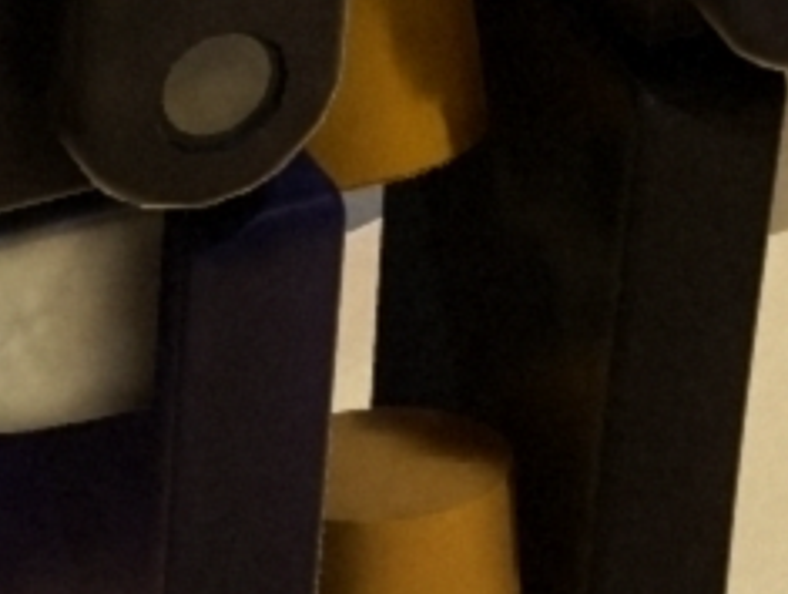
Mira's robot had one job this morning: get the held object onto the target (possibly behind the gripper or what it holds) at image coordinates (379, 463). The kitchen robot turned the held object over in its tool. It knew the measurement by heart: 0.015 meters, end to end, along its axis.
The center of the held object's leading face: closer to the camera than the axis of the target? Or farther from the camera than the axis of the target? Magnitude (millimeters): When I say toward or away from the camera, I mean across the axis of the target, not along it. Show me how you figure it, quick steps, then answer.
Leading end at (312, 154), target at (379, 463)
Gap along the axis ≈ 13.6 mm
Pushed straight on, it lands at (330, 441)
Its miss has a component of 24.4 px farther from the camera
Scale that way ≈ 9.79 px/mm
Offset = 24.4 / 9.79 = 2.5 mm
=> farther, 2.5 mm

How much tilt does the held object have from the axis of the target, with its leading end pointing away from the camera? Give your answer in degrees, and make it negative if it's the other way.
-8

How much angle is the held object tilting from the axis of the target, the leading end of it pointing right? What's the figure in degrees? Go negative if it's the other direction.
4

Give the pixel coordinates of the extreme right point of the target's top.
(513, 454)

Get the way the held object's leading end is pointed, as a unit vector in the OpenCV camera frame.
[0.12, 0.95, 0.28]

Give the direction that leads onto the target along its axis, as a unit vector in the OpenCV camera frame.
[0.05, 0.91, 0.41]

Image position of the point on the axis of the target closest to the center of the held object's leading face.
(362, 173)

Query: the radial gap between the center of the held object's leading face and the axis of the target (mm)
3.2 mm
